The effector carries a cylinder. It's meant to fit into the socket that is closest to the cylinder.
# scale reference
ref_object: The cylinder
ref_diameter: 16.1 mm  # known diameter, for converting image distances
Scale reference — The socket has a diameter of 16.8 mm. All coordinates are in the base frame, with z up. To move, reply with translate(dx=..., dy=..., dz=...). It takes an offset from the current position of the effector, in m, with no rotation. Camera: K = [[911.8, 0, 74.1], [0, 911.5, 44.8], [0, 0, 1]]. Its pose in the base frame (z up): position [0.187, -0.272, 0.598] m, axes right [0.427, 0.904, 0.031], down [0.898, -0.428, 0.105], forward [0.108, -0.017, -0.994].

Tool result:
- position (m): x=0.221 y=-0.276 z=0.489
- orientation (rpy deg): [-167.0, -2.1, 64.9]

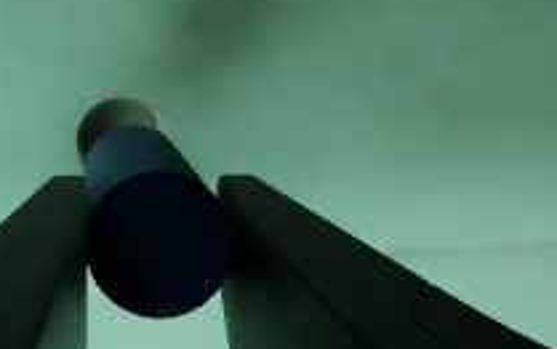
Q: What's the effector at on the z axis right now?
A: 0.489

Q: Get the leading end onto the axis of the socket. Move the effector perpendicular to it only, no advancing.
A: translate(dx=0.000, dy=0.000, dz=0.000)

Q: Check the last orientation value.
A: [-167.0, -2.1, 64.9]
